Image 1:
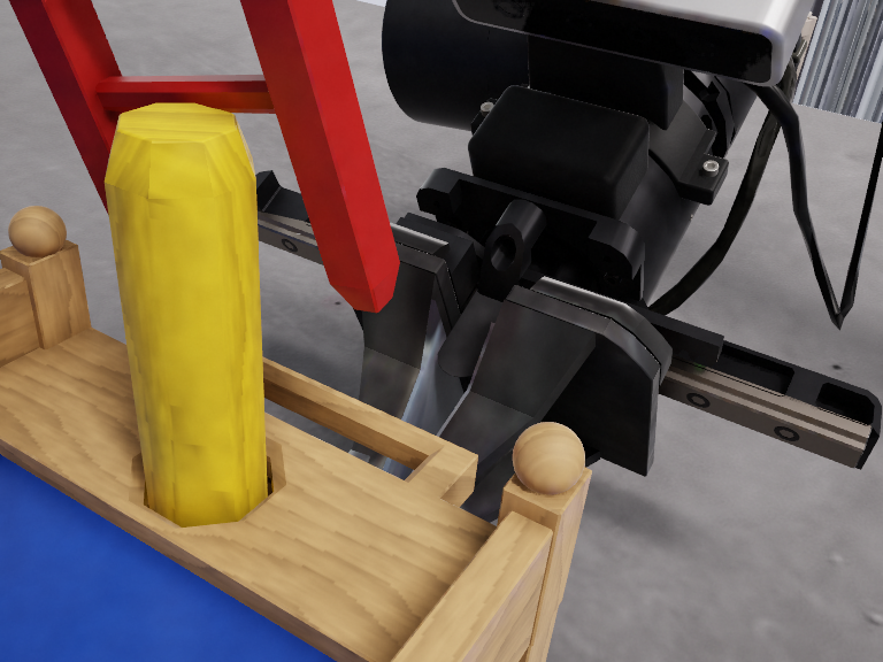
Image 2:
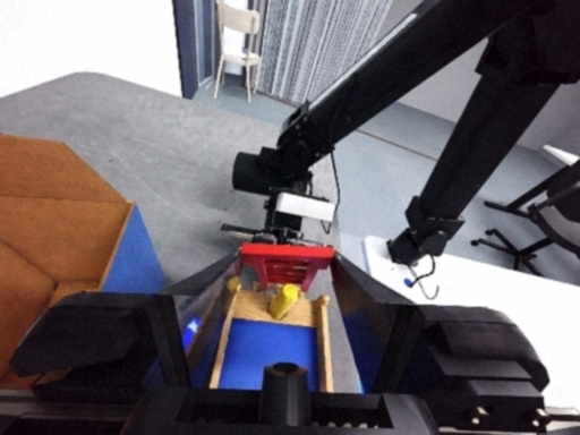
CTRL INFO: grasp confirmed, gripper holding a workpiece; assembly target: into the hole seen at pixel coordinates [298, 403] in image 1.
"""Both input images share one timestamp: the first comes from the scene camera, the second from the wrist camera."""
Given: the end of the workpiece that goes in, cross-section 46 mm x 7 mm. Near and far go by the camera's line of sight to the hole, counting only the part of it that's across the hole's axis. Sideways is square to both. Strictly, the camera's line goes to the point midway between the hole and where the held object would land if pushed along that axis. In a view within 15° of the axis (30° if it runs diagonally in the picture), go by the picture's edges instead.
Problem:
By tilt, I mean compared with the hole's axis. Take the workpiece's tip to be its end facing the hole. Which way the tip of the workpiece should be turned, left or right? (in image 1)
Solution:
It should be turned to the left.

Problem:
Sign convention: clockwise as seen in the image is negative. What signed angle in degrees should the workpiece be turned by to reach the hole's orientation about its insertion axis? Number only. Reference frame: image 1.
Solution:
-2

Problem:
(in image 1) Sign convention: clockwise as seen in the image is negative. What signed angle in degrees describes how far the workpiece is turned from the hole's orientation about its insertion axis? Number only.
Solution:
2

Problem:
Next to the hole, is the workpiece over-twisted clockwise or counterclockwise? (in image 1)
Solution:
counterclockwise

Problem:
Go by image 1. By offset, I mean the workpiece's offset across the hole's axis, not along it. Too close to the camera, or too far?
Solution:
Too close.

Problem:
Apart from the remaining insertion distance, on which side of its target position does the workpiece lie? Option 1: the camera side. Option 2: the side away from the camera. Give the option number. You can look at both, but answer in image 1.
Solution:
1

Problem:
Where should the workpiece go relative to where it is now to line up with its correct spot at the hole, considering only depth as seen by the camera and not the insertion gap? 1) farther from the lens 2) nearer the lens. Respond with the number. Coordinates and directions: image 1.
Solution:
1

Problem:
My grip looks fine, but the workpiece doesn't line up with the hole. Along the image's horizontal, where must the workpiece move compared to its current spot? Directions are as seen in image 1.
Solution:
To the right of it.

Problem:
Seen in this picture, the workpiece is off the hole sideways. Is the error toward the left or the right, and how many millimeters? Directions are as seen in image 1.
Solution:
Toward the left, 4.9 mm

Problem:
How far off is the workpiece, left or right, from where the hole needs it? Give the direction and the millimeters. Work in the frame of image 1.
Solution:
4.9 mm left
